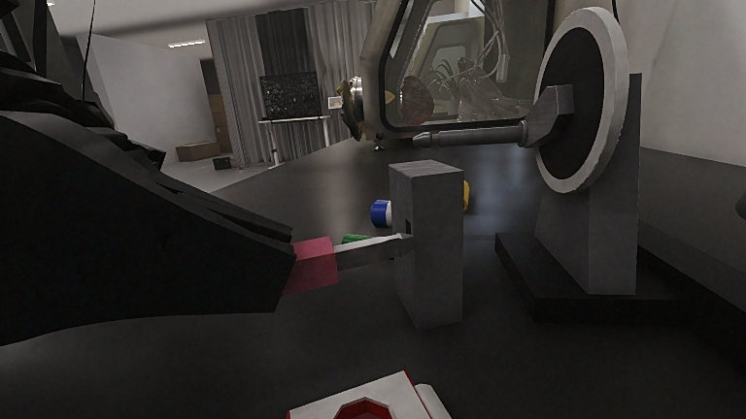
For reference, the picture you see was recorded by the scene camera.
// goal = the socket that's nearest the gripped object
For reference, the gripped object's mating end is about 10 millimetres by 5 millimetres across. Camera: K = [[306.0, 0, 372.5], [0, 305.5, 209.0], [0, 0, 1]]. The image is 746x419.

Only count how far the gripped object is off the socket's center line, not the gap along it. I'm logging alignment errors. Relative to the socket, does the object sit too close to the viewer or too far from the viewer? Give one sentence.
It sits too close to the viewer.

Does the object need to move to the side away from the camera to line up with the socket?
Yes

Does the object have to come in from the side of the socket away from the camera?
No

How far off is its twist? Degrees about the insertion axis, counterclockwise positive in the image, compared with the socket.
-13

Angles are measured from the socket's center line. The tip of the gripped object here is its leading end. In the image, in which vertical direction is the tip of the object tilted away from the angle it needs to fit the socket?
Up

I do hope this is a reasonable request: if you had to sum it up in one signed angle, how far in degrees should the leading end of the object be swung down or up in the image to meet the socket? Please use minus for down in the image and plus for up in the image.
-3°

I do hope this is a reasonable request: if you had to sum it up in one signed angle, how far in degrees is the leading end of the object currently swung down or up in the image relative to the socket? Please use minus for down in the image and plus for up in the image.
+3°

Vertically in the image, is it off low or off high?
Low

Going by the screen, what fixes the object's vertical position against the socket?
Bring it higher

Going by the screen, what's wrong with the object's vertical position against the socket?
It's low

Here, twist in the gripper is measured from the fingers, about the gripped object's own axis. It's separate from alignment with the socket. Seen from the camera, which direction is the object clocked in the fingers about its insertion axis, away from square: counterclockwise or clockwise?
clockwise
